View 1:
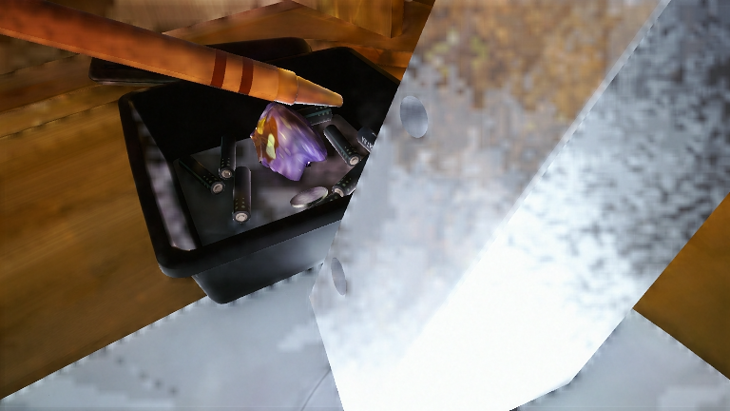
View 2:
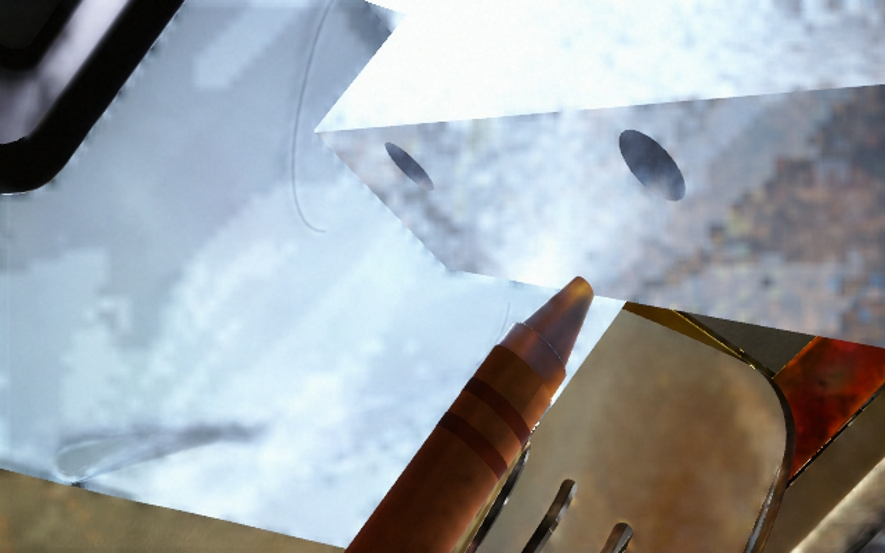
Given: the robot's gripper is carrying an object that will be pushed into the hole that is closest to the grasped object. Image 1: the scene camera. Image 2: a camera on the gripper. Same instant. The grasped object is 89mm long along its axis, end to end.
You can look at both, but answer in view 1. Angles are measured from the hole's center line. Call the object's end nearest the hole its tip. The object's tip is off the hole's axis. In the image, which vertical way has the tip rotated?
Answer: Down

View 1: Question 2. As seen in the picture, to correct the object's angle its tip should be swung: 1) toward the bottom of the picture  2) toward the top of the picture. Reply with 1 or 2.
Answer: 2

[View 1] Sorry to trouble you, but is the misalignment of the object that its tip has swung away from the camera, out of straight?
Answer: No
